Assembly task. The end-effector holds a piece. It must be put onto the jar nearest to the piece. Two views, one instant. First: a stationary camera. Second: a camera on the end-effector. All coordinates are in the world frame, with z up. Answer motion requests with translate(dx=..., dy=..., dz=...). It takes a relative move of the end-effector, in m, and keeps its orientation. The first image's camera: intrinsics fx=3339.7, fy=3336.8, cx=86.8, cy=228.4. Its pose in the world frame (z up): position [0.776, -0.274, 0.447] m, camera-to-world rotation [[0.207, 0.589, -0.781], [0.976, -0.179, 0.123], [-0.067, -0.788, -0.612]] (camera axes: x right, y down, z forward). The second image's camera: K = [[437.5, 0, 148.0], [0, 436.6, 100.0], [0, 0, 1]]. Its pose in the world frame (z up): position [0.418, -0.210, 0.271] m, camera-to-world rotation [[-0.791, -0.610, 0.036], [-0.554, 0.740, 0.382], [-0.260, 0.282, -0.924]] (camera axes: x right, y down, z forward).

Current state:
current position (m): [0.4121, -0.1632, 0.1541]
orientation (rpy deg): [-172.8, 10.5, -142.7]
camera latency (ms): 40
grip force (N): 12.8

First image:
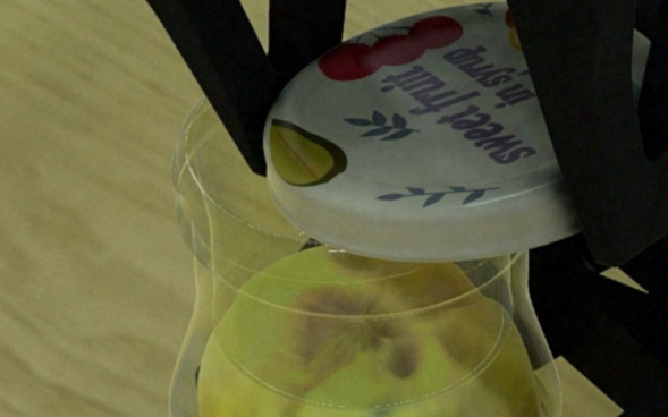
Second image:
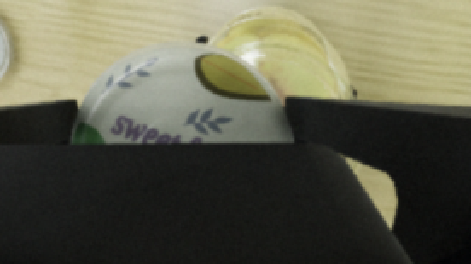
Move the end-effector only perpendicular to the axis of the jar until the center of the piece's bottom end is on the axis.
translate(dx=-0.0183, dy=-0.0122, dz=0.0000)
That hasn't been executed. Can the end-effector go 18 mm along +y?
translate(dx=0.0000, dy=0.0180, dz=0.0000)
